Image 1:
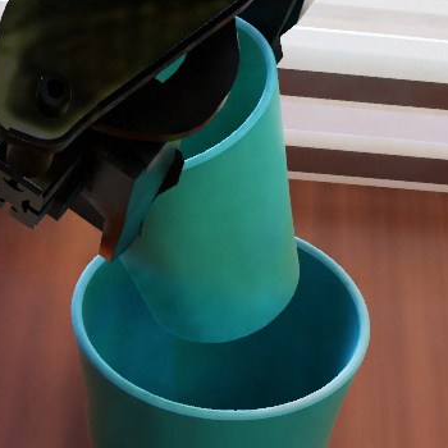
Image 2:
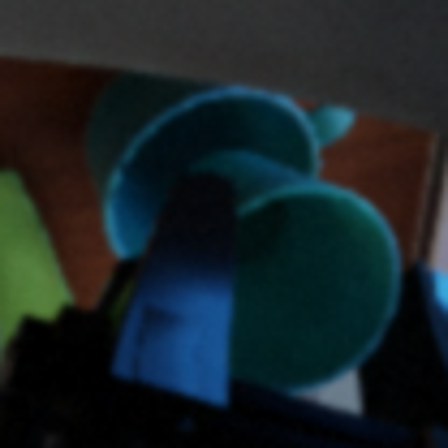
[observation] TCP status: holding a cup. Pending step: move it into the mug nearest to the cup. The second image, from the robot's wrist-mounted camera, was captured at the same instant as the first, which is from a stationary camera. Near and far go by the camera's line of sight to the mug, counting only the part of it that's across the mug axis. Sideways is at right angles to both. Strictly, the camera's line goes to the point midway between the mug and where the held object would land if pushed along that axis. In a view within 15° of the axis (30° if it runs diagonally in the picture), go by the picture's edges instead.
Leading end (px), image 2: [229, 209]
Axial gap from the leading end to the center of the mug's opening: 7 mm
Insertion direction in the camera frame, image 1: [-0.12, 0.83, 0.55]
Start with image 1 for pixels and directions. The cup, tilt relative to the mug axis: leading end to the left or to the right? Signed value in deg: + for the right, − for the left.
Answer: 16.9
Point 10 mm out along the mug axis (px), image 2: [235, 217]
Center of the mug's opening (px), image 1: [222, 309]
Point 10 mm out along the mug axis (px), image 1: [227, 270]
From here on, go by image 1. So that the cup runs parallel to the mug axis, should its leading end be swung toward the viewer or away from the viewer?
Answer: Toward
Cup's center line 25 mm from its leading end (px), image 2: [257, 243]
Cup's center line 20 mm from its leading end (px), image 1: [200, 214]
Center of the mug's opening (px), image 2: [219, 195]
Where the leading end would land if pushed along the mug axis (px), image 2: [218, 195]
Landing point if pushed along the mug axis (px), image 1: [220, 310]
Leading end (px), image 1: [224, 283]
